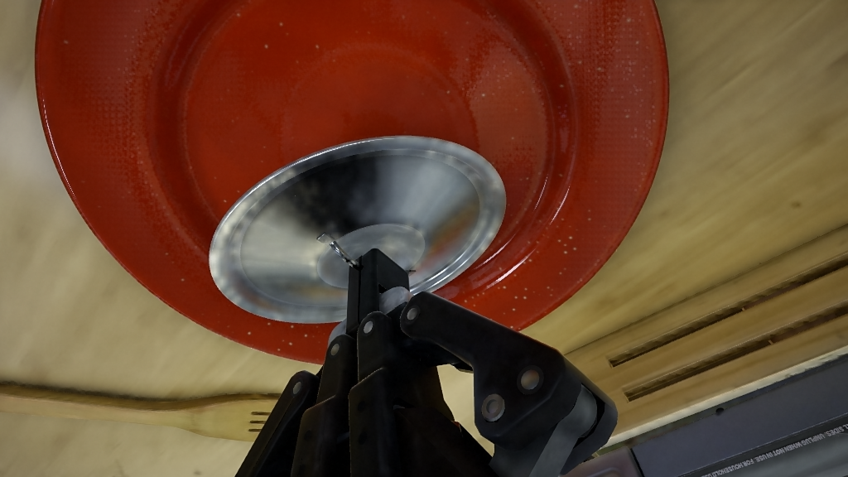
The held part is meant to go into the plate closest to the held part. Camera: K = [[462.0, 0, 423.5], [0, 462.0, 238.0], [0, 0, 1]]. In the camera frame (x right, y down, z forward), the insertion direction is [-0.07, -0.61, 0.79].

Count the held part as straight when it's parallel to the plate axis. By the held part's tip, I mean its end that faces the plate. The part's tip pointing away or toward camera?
toward

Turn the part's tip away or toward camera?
away

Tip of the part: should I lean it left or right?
Right.

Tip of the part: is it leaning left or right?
Left.

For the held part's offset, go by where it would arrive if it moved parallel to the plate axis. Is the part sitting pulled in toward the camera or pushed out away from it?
Pushed out away from the camera, 13.0 mm.

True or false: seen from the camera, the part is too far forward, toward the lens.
False

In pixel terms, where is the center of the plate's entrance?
[373, 188]

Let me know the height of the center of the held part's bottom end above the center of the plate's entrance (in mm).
20.8 mm

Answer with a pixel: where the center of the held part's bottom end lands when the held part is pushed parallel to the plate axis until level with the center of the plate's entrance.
[367, 212]

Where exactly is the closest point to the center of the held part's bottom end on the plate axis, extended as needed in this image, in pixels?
[372, 215]
